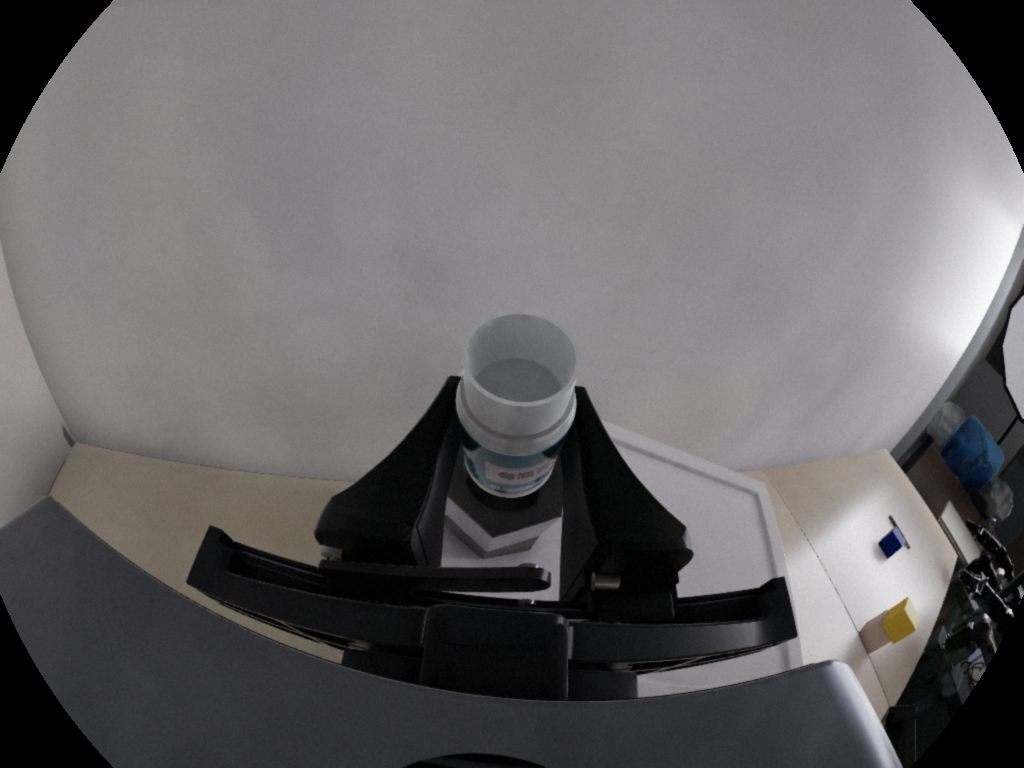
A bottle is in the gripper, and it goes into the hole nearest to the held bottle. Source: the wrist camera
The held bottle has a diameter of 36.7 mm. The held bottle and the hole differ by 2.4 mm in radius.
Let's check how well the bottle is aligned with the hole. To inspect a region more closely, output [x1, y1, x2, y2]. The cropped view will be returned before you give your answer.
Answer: [370, 340, 600, 570]
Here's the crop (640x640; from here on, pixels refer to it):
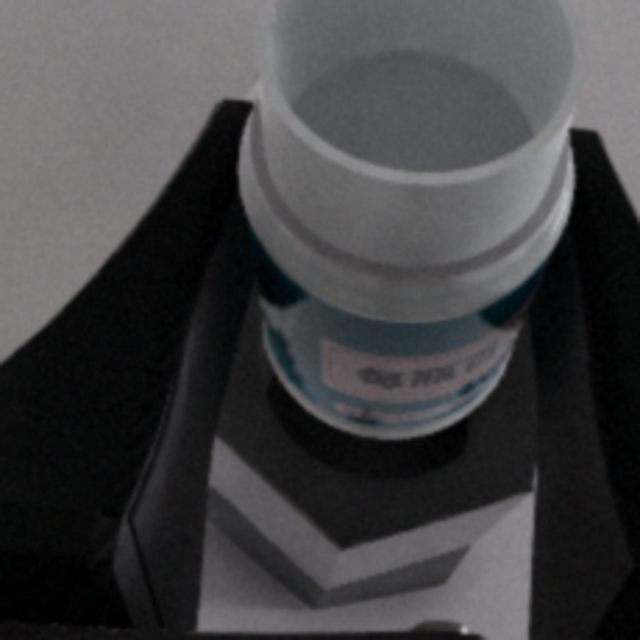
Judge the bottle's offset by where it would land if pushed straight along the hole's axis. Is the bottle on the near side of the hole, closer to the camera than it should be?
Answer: Yes
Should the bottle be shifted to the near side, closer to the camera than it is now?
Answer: No
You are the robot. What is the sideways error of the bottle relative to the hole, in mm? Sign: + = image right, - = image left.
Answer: -1.0 mm
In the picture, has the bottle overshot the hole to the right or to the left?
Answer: It has overshot to the left.
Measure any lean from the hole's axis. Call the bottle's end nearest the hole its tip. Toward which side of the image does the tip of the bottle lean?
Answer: Right
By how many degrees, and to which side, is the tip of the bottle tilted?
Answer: 3° to the right
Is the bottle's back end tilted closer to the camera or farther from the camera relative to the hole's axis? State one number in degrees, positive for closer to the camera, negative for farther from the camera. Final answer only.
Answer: -1
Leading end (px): (388, 323)
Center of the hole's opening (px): (384, 359)
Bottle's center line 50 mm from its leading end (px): (409, 145)
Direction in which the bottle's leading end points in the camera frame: [-0.05, 0.54, 0.84]
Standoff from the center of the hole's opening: 22.9 mm
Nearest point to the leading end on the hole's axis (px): (399, 309)
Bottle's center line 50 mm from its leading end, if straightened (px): (435, 156)
